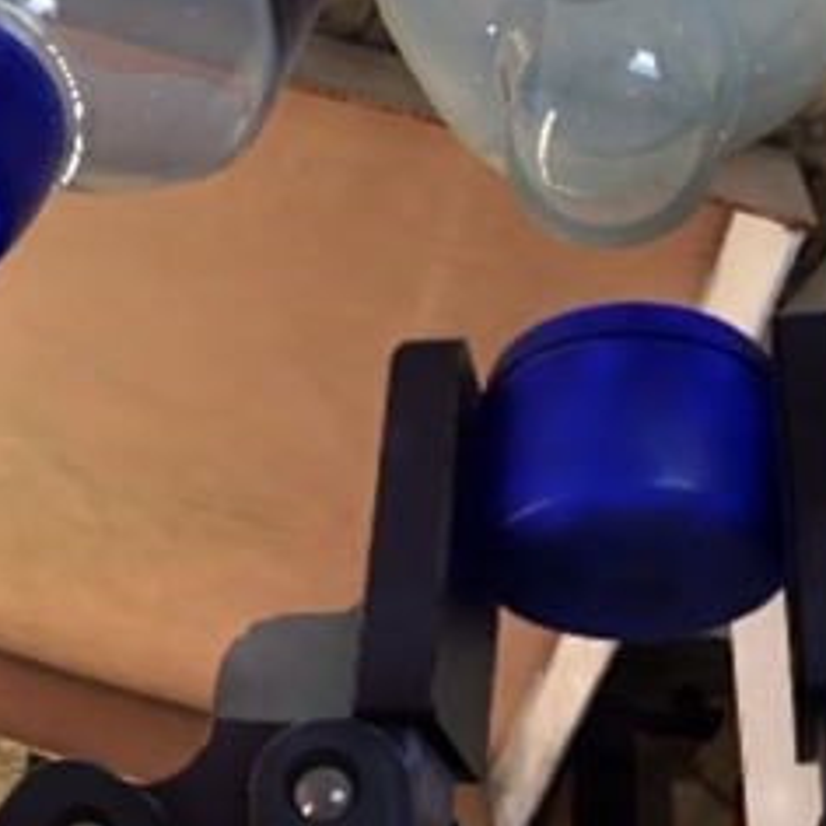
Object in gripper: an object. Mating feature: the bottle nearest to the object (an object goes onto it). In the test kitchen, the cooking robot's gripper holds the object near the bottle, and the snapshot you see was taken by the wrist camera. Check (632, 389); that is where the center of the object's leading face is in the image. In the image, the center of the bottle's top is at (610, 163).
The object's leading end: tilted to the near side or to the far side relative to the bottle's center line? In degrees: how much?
near side, 13°
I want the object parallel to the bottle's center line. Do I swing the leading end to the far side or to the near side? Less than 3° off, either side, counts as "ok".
far side
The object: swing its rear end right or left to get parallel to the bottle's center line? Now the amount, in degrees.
0°
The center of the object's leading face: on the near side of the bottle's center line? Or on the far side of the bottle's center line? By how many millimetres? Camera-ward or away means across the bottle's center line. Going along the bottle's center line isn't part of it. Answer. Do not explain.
far side, 12.0 mm
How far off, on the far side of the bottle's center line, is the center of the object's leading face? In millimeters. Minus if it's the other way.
12.0
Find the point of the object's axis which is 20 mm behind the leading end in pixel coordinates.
(633, 565)
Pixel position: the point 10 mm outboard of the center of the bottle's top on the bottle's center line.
(609, 213)
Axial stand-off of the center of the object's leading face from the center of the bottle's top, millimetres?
23.5 mm
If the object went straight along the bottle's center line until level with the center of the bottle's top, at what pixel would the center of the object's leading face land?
(630, 253)
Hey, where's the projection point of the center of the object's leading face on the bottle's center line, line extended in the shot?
(609, 292)
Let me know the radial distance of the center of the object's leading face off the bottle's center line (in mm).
12.2 mm
